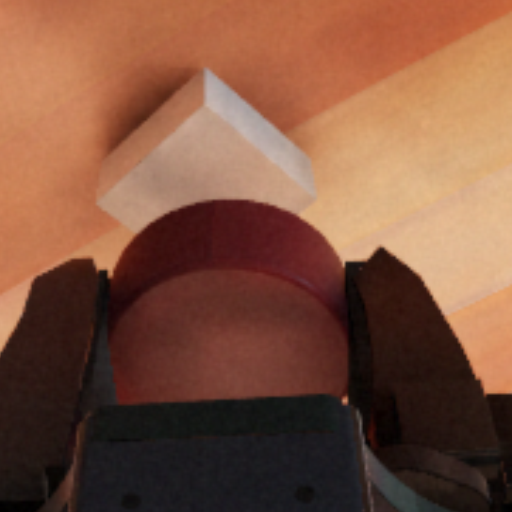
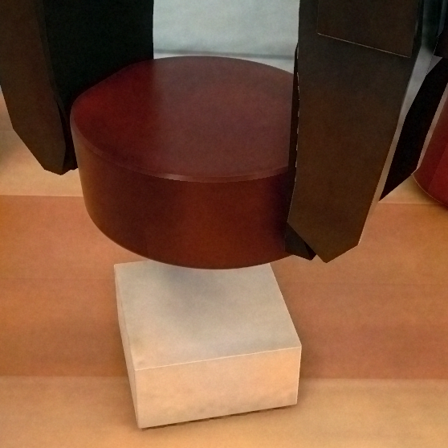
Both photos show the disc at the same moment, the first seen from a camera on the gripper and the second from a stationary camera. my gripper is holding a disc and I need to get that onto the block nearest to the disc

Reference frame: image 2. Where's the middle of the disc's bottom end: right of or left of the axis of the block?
right
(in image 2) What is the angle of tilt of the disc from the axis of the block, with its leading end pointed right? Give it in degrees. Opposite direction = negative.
-1
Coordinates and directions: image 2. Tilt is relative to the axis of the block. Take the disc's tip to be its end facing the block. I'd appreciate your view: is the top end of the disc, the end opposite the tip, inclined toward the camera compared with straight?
No
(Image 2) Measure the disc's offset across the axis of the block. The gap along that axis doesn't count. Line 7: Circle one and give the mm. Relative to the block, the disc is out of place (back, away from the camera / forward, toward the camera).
Forward, toward the camera, 4 mm
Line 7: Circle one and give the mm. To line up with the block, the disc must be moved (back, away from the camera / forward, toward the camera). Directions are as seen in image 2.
Back, away from the camera, 4 mm
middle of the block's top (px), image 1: [206, 201]
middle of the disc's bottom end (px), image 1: [229, 299]
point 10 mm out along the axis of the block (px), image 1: [206, 232]
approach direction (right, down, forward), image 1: [-0.01, -0.67, 0.74]
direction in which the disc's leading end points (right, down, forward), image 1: [0.00, -0.64, 0.77]
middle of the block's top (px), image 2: [203, 303]
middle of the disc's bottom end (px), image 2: [212, 199]
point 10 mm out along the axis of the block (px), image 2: [203, 259]
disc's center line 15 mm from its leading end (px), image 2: [213, 114]
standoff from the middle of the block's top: 26 mm
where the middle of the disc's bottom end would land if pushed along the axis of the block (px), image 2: [212, 319]
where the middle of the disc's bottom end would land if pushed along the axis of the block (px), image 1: [226, 213]
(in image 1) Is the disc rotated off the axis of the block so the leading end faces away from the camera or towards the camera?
away
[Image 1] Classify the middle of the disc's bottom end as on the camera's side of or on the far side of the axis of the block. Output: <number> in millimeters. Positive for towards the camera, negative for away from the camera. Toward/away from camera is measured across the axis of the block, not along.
-3
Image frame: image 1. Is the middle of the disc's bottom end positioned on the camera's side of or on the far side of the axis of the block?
far side
